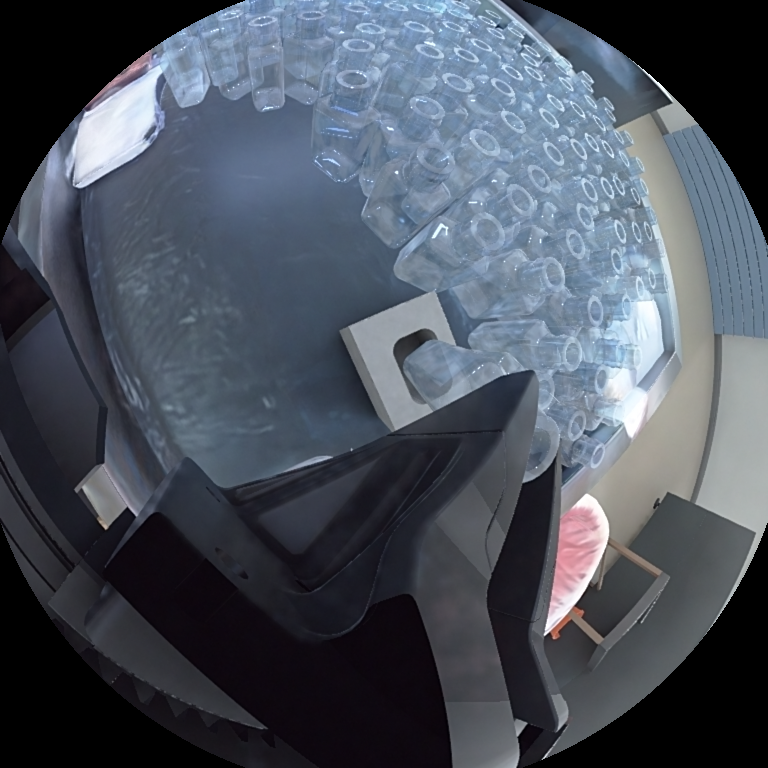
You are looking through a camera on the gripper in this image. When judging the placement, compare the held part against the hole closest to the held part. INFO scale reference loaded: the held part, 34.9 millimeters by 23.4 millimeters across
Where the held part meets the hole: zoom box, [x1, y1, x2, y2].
[340, 210, 620, 490]
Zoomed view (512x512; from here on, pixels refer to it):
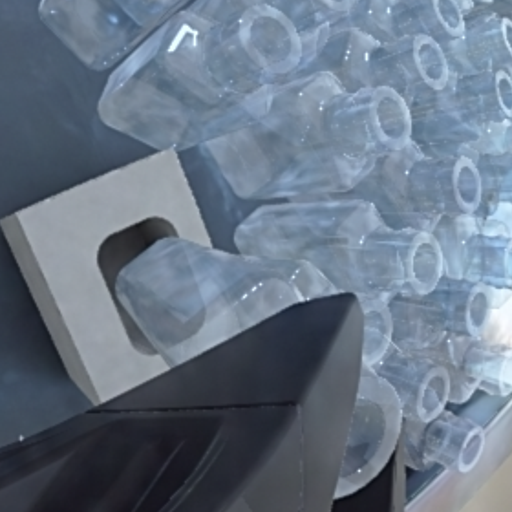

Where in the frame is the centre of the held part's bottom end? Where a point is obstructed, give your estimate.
(175, 303)

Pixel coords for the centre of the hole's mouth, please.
(154, 286)

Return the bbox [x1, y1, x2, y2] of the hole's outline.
[97, 216, 205, 355]

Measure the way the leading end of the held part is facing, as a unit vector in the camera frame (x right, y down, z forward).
[-0.11, -0.24, 0.96]

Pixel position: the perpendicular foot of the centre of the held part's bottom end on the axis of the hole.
(161, 288)

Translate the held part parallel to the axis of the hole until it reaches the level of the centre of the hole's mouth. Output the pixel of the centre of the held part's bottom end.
(167, 301)

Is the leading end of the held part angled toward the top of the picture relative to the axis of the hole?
yes

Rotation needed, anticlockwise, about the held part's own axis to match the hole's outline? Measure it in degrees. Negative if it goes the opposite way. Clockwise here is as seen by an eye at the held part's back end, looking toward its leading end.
-15

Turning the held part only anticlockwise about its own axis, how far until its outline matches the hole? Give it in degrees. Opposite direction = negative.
-15

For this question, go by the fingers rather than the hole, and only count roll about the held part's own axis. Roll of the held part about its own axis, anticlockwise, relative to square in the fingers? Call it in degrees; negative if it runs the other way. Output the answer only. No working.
4

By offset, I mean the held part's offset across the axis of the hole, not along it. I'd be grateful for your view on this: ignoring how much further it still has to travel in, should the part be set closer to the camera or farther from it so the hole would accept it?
closer

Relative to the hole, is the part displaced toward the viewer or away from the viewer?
Away from the viewer

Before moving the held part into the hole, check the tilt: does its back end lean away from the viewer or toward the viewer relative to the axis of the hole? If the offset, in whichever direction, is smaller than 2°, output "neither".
toward

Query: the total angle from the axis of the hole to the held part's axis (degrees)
9
